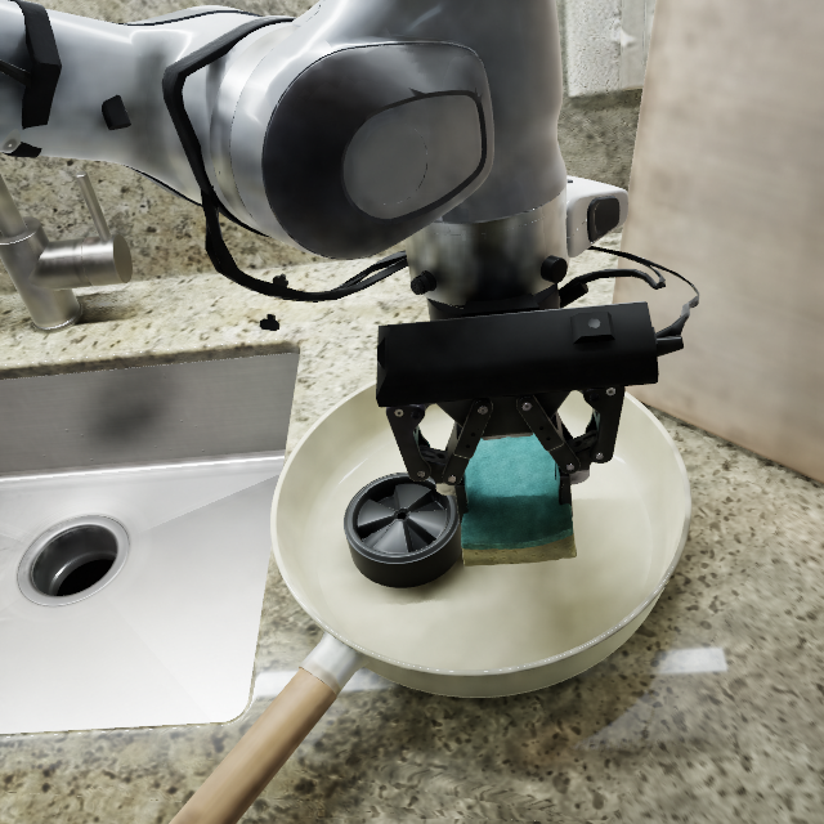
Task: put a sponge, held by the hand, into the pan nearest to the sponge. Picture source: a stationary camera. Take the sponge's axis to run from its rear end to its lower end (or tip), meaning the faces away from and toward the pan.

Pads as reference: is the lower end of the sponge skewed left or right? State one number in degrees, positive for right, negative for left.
-1
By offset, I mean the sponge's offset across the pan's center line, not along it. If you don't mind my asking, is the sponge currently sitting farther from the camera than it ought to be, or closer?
closer
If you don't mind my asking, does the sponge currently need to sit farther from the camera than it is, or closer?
farther
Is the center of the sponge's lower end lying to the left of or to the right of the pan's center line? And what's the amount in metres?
Right, 0.026 m
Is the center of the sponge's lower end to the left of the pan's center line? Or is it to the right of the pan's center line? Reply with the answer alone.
Right
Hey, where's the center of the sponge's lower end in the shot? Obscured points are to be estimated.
[513, 495]
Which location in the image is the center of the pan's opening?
[474, 488]
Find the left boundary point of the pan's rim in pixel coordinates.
[276, 506]
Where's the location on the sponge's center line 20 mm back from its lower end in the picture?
[511, 475]
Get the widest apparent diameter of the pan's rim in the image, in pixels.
409 px
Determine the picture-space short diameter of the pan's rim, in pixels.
311 px
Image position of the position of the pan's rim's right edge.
[680, 469]
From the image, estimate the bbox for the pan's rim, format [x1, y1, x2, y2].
[276, 356, 685, 668]
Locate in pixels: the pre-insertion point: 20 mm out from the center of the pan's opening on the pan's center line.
[472, 468]
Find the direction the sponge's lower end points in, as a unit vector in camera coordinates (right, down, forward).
[0.13, 0.72, 0.68]
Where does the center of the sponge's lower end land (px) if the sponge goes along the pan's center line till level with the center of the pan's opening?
[513, 497]
